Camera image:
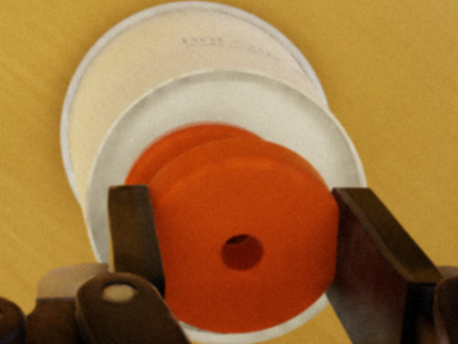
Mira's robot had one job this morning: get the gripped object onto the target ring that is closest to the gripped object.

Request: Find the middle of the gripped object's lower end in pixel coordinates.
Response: (232, 223)
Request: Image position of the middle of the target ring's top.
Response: (212, 218)
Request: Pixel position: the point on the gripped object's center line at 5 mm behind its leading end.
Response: (237, 238)
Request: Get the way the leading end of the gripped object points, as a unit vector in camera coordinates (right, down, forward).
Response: [-0.01, -0.40, 0.92]
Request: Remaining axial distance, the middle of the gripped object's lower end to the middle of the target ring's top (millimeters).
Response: Can't tell exactly from nearly end-on: about 3 to 23 mm. A side view would settle it.
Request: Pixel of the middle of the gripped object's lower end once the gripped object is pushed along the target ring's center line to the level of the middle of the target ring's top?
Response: (226, 209)
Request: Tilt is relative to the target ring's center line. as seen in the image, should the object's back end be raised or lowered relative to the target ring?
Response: it should be raised.
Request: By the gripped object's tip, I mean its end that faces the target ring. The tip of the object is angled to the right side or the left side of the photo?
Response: It is angled to the left side.
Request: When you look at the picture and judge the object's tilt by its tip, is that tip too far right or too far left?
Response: The tip is too far left.
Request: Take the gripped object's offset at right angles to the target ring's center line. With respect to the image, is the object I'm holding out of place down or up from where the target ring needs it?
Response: up
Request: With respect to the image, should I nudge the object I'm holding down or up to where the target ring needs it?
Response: down
